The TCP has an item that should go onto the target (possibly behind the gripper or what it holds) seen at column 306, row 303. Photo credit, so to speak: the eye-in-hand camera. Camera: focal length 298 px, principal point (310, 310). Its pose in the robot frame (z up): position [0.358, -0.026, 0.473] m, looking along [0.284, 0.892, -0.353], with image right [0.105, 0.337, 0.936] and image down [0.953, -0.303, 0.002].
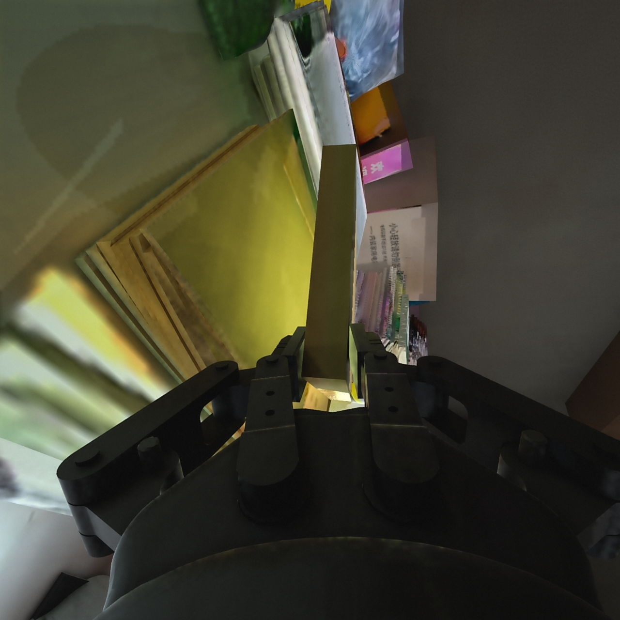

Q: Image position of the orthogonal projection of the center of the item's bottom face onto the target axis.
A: (331, 303)
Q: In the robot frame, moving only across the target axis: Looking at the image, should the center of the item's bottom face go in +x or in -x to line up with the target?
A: +x
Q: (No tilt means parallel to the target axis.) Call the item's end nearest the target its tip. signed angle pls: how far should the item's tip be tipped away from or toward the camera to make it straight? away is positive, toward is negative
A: +11°
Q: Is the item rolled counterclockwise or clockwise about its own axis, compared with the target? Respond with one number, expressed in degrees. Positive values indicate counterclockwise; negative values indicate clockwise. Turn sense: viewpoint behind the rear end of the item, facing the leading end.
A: 25
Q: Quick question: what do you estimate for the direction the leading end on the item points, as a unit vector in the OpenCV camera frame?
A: [-0.99, -0.03, 0.16]
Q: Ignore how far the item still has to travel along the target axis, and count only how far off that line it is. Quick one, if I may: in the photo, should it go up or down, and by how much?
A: Down, 1.5 mm
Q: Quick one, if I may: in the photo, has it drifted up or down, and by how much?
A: Up, 1.5 mm
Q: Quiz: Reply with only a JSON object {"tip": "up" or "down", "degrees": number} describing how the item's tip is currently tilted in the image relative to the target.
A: {"tip": "up", "degrees": 2}
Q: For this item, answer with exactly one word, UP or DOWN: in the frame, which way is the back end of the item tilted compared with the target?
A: DOWN
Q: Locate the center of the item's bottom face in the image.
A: (327, 301)
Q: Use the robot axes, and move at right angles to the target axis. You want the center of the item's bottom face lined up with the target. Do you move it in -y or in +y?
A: +y
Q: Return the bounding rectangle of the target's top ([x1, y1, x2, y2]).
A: [147, 98, 348, 470]
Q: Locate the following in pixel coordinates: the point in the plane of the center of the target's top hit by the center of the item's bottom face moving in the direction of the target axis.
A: (301, 302)
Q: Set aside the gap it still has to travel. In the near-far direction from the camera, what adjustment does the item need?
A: Move it farther from the camera.
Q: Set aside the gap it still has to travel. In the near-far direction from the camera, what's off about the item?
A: It's too near the camera.
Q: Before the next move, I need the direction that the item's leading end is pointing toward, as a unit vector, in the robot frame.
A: [-0.09, -0.18, -0.98]
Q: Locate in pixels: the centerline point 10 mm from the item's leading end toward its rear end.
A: (341, 302)
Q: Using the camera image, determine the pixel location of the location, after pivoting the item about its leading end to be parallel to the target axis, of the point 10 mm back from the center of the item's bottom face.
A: (340, 301)
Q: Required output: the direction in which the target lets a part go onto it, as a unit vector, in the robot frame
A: [0.00, 0.00, -1.00]
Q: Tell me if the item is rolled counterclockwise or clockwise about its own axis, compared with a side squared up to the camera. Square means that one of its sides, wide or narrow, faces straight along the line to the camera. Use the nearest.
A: clockwise
